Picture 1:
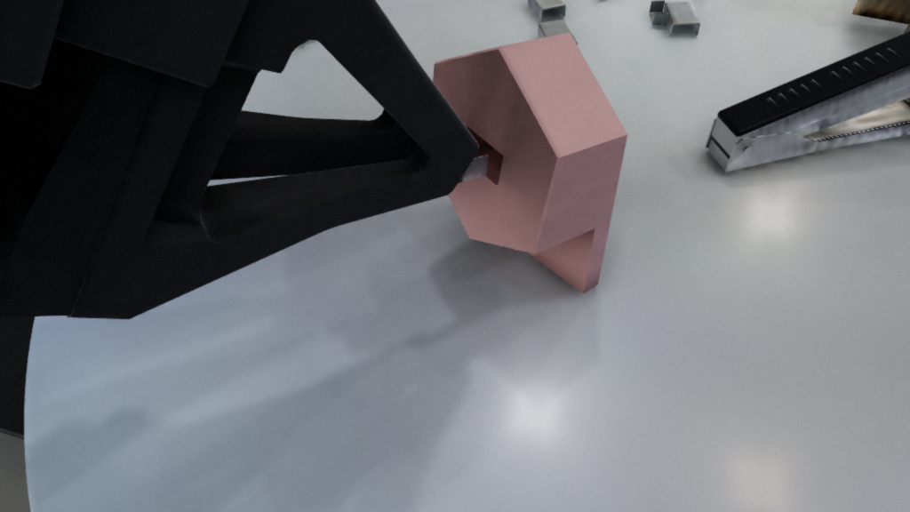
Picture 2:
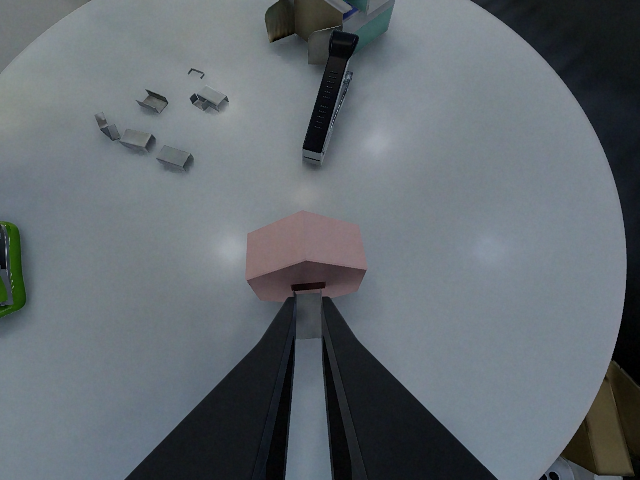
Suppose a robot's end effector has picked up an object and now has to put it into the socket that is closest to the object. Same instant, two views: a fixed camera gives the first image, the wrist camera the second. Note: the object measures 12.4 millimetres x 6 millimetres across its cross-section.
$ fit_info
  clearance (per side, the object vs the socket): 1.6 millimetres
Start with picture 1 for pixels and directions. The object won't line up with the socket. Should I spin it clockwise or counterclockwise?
Spin it 7° clockwise.
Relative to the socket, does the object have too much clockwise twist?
No.
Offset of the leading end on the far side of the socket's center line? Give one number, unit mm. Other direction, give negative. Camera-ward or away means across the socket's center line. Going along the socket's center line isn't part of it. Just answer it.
0
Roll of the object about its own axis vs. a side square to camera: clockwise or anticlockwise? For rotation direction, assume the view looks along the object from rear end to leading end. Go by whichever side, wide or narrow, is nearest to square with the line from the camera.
Clockwise
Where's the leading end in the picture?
[473, 156]
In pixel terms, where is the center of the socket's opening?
[481, 155]
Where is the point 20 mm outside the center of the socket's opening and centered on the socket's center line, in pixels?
[415, 176]
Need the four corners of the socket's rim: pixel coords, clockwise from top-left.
[466, 125], [503, 156], [497, 186], [462, 155]
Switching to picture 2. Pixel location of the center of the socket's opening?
[308, 286]
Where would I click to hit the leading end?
[307, 291]
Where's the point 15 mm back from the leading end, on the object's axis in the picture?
[308, 326]
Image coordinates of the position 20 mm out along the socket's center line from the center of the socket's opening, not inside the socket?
[312, 333]
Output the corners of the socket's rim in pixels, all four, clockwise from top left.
[290, 284], [325, 281], [325, 288], [291, 291]
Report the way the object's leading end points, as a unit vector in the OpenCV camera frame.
[-0.03, -0.86, 0.51]
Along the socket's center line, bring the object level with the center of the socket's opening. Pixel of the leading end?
[307, 286]
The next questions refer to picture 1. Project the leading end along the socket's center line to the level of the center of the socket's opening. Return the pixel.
[480, 153]
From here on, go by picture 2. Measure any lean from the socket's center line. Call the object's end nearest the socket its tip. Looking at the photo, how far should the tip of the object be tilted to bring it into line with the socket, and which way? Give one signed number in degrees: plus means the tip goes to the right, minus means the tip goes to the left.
-4°
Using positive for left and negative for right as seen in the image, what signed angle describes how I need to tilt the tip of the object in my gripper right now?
4°
